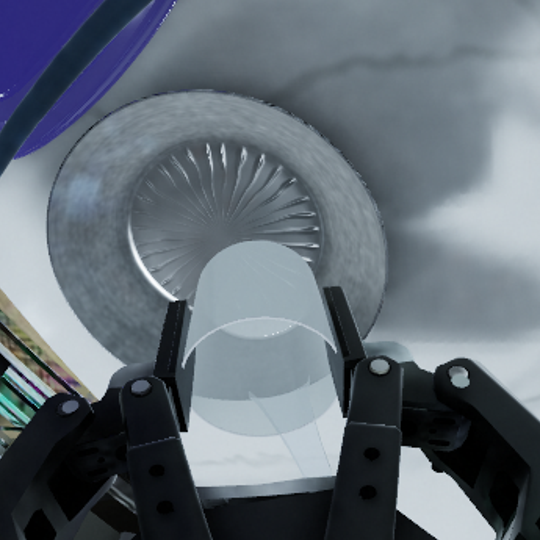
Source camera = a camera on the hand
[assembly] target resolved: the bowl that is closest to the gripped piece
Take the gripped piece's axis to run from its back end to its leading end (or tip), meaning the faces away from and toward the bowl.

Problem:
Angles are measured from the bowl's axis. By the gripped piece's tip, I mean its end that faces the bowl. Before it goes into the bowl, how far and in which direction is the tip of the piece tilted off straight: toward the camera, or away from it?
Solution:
4° away from the camera
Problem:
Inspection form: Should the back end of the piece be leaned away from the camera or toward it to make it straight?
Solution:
The back end should be leaned 4° away from the camera.
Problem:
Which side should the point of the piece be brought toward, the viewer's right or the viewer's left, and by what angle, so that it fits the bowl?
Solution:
The viewer's right, 10°
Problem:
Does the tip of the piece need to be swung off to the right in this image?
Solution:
Yes.
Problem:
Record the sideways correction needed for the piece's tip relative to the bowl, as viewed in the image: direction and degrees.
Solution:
Right, 10°
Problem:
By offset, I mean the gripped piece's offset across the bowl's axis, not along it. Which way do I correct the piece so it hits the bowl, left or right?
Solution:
left
